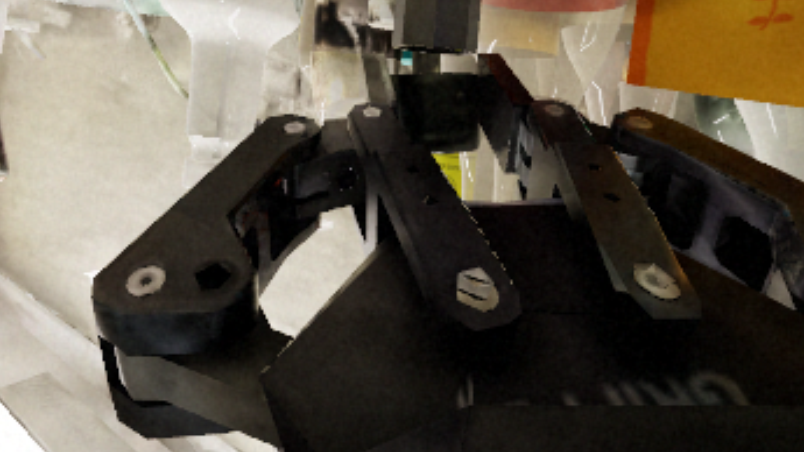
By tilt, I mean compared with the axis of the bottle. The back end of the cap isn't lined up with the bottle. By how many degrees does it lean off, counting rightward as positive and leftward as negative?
+7°

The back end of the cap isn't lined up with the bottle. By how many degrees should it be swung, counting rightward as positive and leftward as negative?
-7°

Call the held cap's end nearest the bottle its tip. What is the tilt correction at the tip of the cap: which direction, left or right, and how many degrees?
Right, 7°

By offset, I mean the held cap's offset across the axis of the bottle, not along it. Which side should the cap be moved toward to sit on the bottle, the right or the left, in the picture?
right
